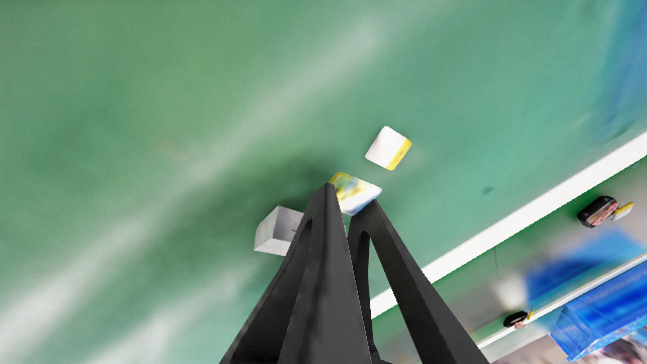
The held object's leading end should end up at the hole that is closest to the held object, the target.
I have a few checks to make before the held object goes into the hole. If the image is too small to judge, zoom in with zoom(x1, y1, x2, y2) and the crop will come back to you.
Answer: zoom(260, 150, 400, 290)
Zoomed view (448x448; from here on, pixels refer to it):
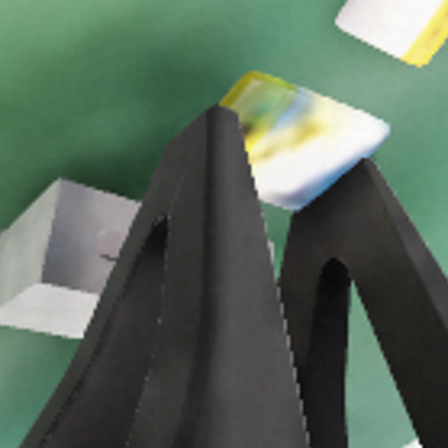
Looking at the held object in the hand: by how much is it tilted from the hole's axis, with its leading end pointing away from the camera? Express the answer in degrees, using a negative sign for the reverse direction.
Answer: -6
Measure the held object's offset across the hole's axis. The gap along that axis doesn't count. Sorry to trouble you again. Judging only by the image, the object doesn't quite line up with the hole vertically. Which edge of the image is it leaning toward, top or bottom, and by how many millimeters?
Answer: Top, 4 mm
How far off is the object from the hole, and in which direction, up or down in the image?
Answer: 4 mm up
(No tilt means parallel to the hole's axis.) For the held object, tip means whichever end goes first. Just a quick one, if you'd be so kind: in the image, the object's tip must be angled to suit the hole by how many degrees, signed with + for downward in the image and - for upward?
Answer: -11°
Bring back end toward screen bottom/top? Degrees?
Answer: Toward screen bottom, 11°
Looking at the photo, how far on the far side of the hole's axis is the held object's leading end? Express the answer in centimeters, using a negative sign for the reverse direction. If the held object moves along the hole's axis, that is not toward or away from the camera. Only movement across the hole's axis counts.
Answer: 0.4
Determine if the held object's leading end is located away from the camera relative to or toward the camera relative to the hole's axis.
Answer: away
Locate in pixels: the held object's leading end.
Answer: [237, 189]
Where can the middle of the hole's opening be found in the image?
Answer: [164, 258]
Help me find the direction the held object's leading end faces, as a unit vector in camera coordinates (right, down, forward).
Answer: [-0.50, 0.62, 0.61]
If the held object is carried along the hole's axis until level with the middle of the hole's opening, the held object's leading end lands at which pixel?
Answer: [172, 227]
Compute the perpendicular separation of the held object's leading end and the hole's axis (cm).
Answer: 0.6
